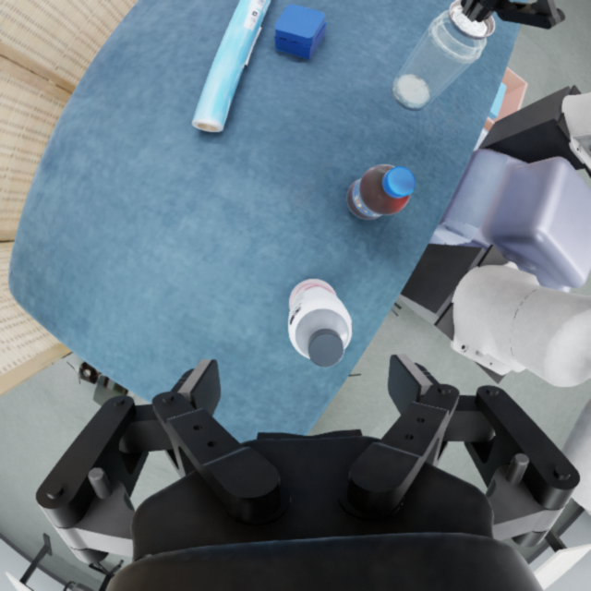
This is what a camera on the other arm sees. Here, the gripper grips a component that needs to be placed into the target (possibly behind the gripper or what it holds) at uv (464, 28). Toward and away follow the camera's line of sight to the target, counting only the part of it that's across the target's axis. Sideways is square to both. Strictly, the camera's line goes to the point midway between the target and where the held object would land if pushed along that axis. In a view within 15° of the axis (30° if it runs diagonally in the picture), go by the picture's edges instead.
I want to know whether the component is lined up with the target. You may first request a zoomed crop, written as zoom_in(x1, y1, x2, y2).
zoom_in(410, 0, 510, 100)
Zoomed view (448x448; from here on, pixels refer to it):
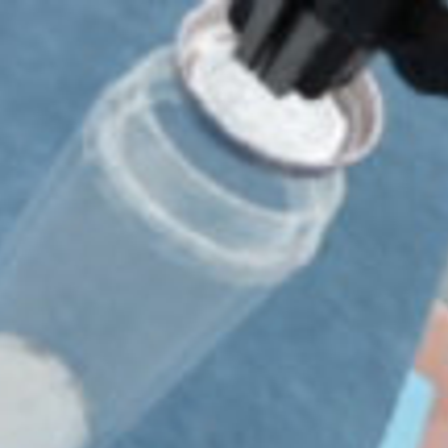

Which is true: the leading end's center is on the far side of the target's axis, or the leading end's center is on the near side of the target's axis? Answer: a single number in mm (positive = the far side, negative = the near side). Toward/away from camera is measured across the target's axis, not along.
3

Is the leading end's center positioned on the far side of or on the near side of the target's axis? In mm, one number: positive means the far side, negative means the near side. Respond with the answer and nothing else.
3

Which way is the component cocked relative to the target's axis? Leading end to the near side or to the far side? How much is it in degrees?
15° to the far side

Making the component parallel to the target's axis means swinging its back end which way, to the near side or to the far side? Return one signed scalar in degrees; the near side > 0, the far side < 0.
-15

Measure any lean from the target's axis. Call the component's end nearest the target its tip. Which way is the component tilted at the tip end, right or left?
Right
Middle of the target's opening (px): (244, 129)
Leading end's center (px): (263, 105)
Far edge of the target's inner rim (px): (280, 88)
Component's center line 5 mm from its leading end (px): (269, 96)
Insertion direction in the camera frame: [0.00, -0.19, 0.98]
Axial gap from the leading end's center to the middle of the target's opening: 9 mm
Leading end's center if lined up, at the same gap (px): (260, 110)
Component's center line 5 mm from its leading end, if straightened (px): (273, 95)
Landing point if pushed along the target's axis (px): (247, 124)
